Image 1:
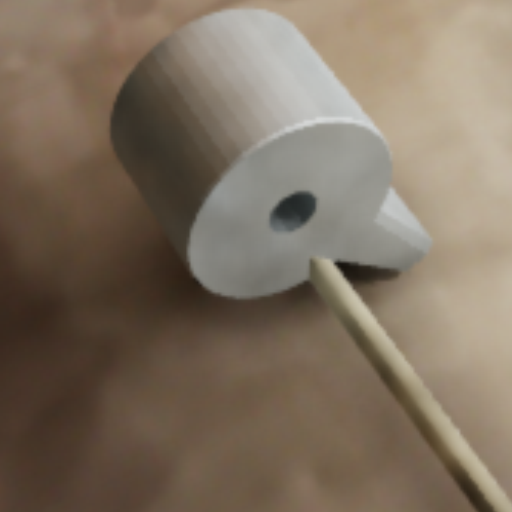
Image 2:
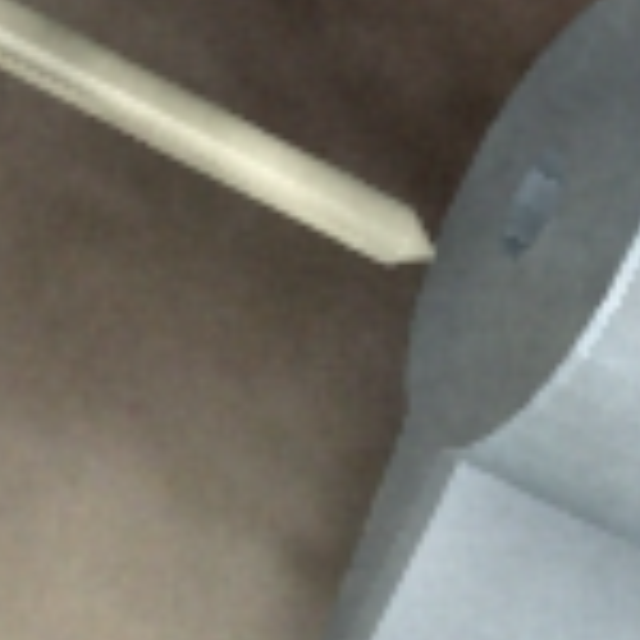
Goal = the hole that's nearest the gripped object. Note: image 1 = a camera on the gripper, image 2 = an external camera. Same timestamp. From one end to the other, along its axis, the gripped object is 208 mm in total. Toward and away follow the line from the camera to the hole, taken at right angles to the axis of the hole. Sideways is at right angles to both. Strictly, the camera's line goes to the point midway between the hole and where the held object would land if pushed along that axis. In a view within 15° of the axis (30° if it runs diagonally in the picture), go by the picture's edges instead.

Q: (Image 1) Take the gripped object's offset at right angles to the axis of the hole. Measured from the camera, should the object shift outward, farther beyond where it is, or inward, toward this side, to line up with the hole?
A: Inward
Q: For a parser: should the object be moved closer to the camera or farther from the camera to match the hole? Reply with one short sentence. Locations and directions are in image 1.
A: It should be moved closer to the camera.
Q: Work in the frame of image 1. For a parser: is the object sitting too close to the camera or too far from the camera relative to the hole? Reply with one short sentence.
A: It is too far from the camera.
